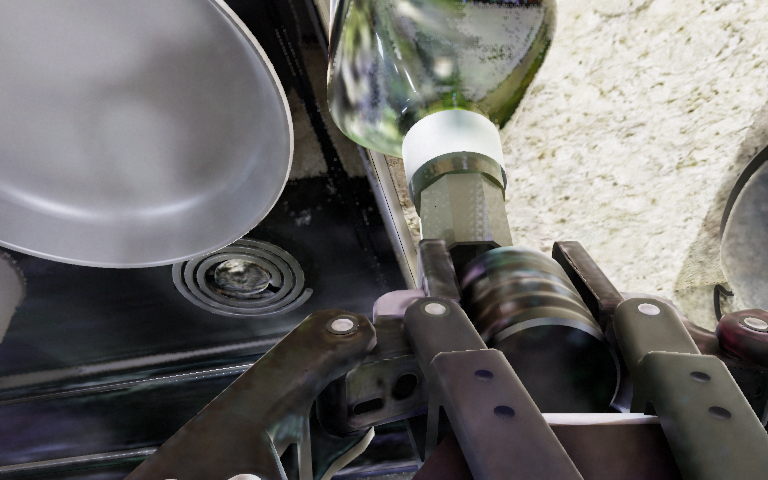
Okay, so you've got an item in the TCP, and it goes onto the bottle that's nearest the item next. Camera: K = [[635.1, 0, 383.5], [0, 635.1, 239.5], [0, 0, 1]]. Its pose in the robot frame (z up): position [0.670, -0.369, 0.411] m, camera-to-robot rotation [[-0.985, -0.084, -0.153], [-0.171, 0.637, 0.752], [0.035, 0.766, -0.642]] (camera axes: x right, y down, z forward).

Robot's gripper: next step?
Tilt the item's rear end 5° left and 26° farther from the camera, pivoting on its leading end. Shift the item 8.5 mm left and 8.5 mm farther from the camera. Then push it straight on.
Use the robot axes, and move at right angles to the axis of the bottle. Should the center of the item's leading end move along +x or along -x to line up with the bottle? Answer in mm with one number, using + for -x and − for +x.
-4.6
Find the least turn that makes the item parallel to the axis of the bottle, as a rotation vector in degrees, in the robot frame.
[-26, -5, 0]
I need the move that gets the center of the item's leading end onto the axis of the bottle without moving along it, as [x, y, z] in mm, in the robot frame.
[4.6, 11.1, 0.0]
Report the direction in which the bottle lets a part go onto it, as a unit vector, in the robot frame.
[0.00, 0.00, -1.00]
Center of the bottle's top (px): [469, 268]
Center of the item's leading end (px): [509, 302]
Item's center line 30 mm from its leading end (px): [538, 374]
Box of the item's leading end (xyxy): [446, 245, 571, 355]
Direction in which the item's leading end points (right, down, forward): [-0.02, -0.40, 0.92]
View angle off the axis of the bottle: 53°
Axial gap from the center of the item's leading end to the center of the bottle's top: 18.5 mm
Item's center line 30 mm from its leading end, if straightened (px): [531, 417]
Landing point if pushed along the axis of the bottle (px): [497, 244]
